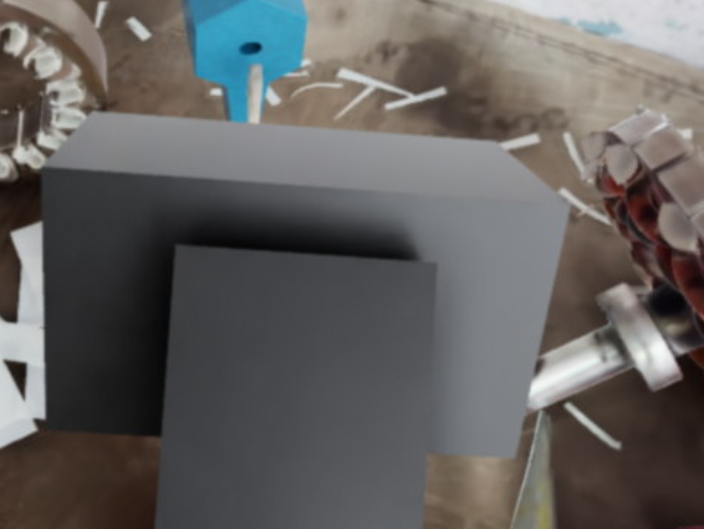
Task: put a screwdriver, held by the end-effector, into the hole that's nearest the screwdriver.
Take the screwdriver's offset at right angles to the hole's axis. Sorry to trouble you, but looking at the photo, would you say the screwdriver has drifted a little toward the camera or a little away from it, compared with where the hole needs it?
toward
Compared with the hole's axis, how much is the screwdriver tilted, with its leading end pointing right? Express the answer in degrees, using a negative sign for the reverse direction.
12
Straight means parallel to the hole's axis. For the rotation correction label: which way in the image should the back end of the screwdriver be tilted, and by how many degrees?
Right, 12°
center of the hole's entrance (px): (250, 48)
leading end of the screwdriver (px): (255, 64)
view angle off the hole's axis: 44°
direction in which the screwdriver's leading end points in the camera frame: [0.03, -0.85, 0.52]
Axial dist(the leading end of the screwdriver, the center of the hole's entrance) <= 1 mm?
no
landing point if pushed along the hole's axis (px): (250, 43)
